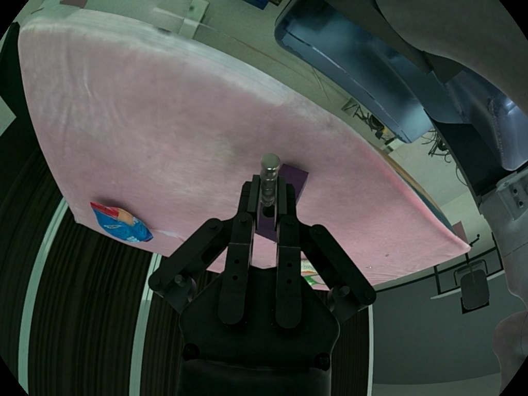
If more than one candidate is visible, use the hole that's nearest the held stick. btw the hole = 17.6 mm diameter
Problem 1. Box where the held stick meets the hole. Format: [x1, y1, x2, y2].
[210, 160, 310, 260]
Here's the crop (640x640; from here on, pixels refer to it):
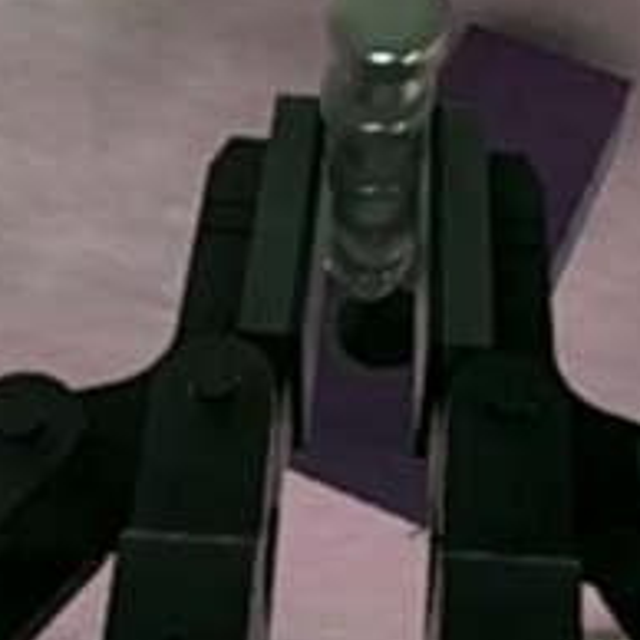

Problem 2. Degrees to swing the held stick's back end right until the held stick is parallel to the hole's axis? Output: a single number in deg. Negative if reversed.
0

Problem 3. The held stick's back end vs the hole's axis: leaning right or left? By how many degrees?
0°

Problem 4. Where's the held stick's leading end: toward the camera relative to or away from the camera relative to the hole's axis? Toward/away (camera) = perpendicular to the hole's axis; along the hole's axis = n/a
toward

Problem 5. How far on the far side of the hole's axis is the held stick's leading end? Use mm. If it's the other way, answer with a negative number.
-14.4

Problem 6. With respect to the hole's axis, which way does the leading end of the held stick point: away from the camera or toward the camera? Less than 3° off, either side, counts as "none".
away

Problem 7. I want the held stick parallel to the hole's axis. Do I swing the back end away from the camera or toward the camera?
away

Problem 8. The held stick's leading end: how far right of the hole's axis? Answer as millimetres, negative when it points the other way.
-2.9
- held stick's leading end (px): (368, 274)
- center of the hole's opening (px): (383, 325)
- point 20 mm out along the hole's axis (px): (387, 264)
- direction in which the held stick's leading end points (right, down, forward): [0.01, 0.31, 0.95]
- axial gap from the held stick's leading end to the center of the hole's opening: 38.8 mm
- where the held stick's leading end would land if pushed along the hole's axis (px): (362, 396)
